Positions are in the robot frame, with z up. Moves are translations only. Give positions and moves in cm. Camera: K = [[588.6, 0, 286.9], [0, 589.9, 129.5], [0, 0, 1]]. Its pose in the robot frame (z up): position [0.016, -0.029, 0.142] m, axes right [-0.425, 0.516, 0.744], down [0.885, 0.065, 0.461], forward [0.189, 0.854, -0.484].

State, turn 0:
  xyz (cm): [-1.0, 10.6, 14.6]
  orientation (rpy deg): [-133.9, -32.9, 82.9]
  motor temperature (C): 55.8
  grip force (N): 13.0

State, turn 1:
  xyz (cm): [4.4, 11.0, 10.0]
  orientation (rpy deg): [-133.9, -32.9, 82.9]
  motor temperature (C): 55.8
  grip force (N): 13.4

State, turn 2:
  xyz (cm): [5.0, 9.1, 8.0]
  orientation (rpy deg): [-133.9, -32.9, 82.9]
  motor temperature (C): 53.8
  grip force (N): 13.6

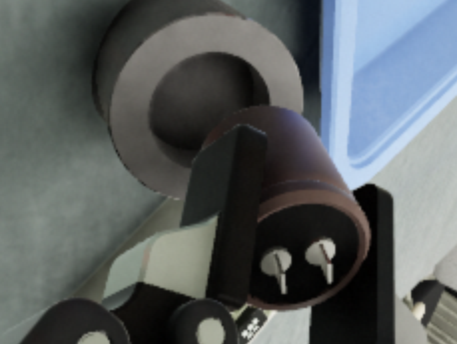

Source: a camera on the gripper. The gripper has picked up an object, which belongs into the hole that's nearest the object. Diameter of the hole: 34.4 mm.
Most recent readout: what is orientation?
[-133.9, -32.9, 82.9]

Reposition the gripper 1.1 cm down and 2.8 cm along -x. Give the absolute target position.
[2.2, 9.1, 6.9]

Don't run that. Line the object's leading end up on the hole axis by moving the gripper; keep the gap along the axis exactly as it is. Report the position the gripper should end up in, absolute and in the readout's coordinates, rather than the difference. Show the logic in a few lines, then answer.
Now at [5.0, 9.1, 8.0]
Move by [-0.4, -1.0, -0.6]
x: 5.0 - 0.4 = 4.6
y: 9.1 - 1.0 = 8.1
z: 8.0 - 0.6 = 7.4
Final answer: [4.6, 8.1, 7.4]

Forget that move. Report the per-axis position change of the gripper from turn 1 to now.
[0.6, -1.9, -2.0]

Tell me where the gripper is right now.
[5.0, 9.1, 8.0]
